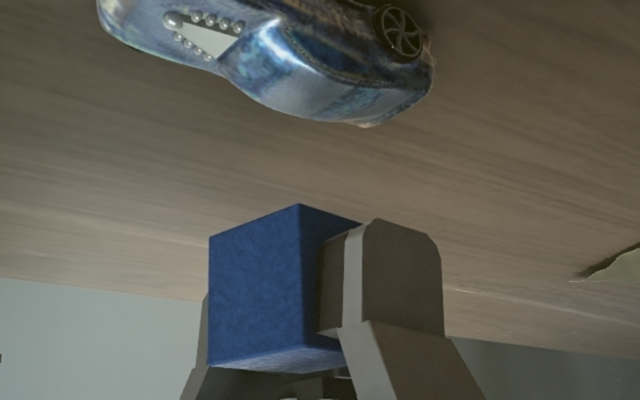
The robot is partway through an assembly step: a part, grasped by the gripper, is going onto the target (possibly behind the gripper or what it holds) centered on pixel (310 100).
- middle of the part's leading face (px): [298, 233]
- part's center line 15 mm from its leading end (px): [300, 309]
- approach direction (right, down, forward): [-0.03, -0.93, 0.37]
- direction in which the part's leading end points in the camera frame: [-0.05, -0.93, 0.35]
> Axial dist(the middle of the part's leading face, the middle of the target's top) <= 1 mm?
no
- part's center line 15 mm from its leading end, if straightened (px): [299, 308]
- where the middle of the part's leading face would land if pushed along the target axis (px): [295, 90]
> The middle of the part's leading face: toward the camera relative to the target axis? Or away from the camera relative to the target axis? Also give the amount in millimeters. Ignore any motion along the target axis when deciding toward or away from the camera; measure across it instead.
5 mm toward
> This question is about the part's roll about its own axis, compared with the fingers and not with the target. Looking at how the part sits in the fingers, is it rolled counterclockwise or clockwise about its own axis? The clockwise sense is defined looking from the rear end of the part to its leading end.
clockwise
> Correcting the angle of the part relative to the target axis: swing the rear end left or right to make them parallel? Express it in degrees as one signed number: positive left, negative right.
1
